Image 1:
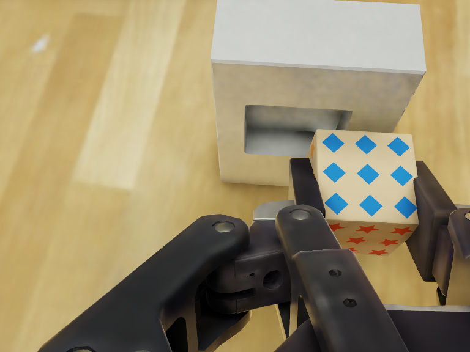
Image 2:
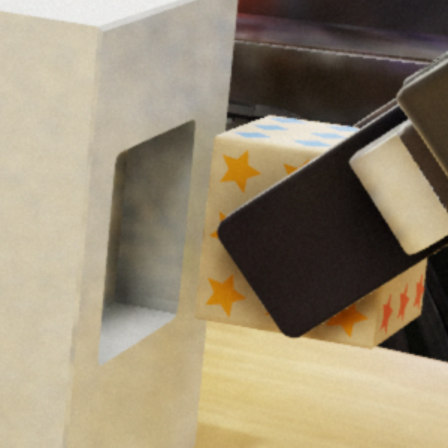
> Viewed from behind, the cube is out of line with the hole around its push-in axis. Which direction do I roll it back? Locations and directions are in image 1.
Counterclockwise
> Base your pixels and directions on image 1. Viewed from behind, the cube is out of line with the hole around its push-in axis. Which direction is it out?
Clockwise
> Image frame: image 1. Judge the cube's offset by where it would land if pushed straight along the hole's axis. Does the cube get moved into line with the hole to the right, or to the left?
left
